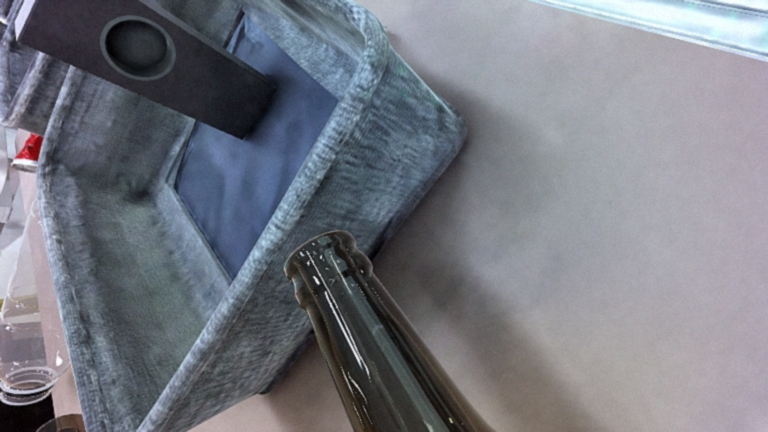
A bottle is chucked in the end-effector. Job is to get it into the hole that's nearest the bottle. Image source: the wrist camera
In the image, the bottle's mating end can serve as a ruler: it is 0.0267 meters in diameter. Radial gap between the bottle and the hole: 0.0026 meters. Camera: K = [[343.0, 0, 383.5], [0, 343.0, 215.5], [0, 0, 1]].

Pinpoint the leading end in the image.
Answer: (317, 250)
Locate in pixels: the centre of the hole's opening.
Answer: (140, 50)
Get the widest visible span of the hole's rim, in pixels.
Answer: 70
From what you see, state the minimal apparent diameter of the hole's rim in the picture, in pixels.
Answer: 54
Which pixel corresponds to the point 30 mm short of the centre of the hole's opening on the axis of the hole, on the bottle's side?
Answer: (152, 72)
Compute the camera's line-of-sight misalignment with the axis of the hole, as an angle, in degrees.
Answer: 21.8
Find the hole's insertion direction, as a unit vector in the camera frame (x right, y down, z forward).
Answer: [-0.57, -0.64, 0.50]
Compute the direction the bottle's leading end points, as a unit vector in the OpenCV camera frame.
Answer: [-0.52, -0.78, 0.33]
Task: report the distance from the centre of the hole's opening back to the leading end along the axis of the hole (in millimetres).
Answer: 178.1
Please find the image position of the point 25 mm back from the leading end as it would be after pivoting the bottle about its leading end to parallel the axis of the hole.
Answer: (355, 307)
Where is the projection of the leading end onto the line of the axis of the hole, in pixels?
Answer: (261, 275)
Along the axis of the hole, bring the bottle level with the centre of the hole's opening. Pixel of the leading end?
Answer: (177, 46)
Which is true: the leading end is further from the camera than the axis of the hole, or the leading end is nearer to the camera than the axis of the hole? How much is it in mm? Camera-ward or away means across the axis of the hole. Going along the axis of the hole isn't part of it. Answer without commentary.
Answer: 4.5 mm further
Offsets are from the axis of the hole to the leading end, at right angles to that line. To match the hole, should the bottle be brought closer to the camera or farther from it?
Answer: Closer
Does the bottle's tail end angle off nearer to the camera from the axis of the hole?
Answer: No
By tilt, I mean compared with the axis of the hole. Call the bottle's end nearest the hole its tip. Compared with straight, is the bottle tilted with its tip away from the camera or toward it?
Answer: It's tilted with its tip toward the camera.
